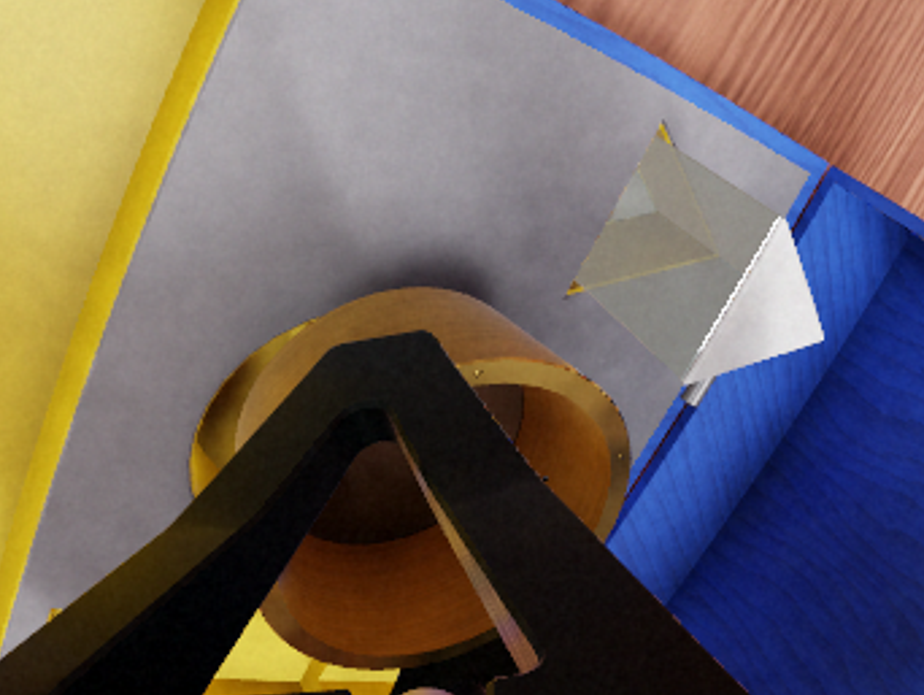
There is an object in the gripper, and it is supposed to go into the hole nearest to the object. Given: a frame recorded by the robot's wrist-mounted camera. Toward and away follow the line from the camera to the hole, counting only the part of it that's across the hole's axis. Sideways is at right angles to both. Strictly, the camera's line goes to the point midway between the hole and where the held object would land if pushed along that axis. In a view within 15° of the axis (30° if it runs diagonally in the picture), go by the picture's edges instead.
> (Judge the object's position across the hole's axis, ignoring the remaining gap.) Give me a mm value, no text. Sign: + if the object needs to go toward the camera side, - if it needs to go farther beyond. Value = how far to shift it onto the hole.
-16
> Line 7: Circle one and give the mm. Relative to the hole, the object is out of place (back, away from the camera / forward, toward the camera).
Forward, toward the camera, 16 mm
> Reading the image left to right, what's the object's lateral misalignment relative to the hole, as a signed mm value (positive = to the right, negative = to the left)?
+8 mm
